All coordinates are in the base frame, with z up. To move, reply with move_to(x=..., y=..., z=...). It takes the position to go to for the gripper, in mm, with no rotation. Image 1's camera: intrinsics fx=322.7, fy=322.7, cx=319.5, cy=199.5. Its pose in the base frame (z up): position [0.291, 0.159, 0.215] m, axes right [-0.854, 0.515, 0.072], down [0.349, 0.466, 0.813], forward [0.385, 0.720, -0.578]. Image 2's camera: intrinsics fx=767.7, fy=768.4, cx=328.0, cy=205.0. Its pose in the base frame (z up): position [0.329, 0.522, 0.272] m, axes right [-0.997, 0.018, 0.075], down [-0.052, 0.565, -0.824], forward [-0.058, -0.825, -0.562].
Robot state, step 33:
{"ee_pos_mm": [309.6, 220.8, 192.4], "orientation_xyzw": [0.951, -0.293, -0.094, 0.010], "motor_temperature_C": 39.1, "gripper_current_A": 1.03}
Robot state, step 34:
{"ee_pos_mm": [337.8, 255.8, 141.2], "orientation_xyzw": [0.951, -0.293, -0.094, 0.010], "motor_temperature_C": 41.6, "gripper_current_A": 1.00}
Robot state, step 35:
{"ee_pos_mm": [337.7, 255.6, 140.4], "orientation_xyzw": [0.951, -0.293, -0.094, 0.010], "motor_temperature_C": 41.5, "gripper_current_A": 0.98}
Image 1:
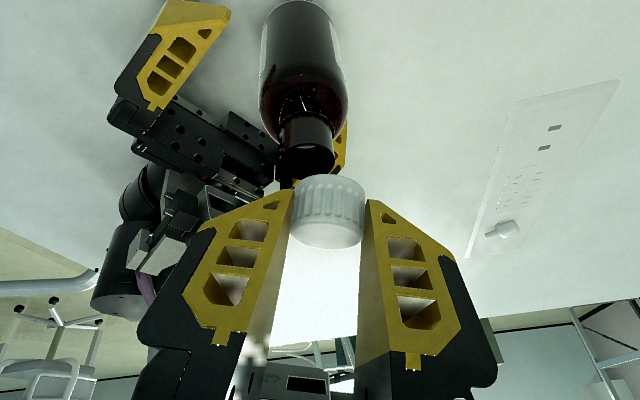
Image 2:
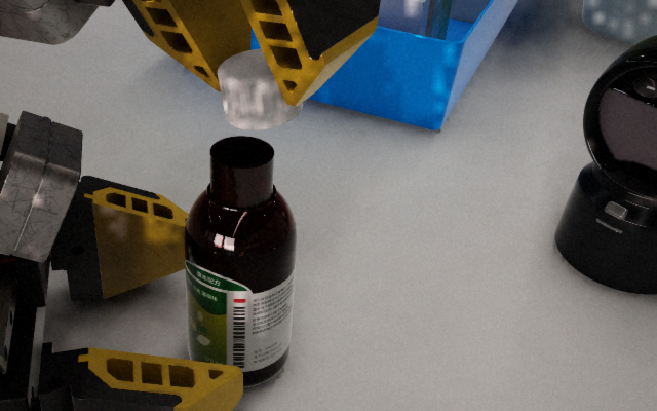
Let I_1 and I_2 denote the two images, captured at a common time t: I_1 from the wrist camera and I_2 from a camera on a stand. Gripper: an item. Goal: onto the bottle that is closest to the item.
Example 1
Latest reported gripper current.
0.98 A
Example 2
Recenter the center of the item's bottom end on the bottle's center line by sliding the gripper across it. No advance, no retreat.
move_to(x=346.0, y=253.0, z=140.4)
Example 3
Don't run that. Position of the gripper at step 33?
[309.6, 220.8, 192.4]
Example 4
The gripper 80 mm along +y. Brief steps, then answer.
Now at [337.7, 255.6, 140.4]
Move by [0.0, 80.0, 0.0]
x: 337.7 + 0.0 = 337.7
y: 255.6 + 80.0 = 335.6
z: 140.4 + 0.0 = 140.4
Answer: move_to(x=337.7, y=335.6, z=140.4)
